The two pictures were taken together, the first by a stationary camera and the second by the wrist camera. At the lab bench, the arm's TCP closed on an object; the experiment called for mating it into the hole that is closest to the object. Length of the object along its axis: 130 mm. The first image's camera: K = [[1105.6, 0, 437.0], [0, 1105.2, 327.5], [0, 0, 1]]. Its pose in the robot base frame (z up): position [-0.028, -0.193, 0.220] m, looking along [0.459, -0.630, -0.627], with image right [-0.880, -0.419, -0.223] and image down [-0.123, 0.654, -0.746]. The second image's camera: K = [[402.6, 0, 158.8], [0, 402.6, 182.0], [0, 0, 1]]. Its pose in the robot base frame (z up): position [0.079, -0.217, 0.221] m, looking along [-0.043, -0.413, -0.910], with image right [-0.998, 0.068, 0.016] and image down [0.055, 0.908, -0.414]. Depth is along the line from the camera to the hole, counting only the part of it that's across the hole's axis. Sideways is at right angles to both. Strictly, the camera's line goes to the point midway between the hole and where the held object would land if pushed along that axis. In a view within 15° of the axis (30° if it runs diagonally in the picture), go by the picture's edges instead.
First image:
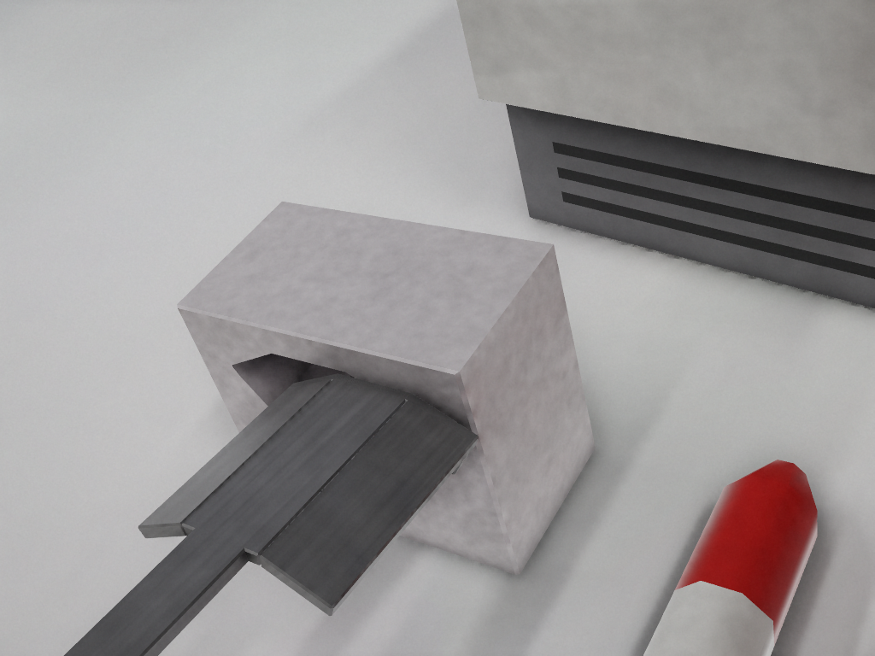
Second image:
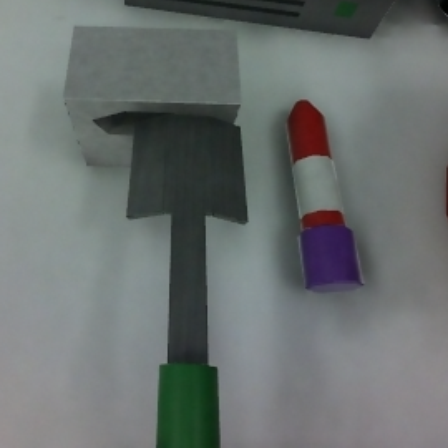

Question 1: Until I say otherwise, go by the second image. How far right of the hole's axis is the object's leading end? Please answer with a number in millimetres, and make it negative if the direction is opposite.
+14.3

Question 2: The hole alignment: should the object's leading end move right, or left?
left

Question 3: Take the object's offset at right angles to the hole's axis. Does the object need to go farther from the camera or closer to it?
Farther from the camera, by 0.9 mm.

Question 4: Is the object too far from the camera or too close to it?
Too close to the camera, by 0.9 mm.

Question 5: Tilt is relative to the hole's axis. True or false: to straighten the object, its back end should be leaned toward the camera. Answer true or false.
false

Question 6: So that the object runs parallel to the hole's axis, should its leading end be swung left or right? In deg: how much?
0.7 deg left

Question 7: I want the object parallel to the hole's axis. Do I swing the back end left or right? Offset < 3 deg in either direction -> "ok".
ok
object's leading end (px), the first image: [383, 414]
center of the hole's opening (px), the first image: [321, 396]
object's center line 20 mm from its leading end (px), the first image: [308, 492]
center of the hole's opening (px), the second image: [147, 124]
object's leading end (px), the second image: [187, 126]
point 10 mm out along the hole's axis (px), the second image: [146, 148]
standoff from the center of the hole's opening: 1.2 mm
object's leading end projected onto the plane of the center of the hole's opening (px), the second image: [187, 123]
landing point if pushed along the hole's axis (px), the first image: [387, 409]
